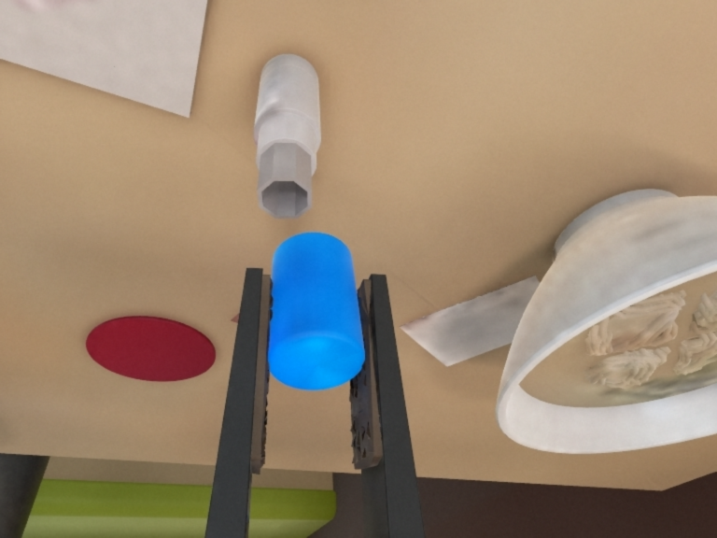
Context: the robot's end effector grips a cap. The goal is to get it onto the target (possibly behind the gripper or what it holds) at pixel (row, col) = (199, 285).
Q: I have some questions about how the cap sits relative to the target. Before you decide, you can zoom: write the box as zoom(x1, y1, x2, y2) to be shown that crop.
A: zoom(150, 140, 450, 440)
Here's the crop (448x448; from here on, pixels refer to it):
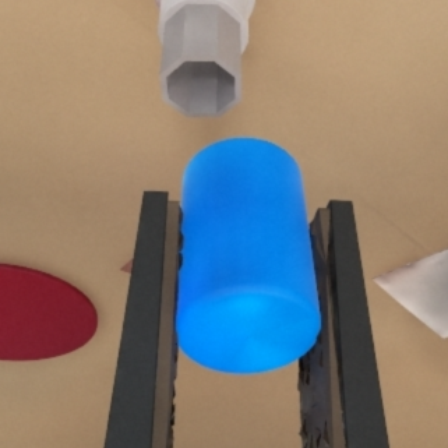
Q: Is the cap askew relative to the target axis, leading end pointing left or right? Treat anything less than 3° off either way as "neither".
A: neither
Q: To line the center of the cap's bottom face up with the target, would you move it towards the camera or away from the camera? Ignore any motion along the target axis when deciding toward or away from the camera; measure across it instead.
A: towards
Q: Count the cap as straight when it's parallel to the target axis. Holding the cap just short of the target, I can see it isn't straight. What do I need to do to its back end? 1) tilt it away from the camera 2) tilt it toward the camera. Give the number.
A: 1
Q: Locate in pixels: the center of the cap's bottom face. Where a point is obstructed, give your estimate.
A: (242, 183)
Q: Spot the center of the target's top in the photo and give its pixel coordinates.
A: (201, 88)
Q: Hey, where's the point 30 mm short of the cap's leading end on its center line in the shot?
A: (247, 301)
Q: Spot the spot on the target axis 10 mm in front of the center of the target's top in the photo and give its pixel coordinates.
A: (200, 118)
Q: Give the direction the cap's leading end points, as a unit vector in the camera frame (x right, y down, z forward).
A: [-0.10, -0.68, 0.72]
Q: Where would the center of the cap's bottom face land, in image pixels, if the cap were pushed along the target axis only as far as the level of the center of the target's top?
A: (241, 99)
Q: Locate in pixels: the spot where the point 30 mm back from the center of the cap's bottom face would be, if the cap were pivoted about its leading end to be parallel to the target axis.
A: (245, 311)
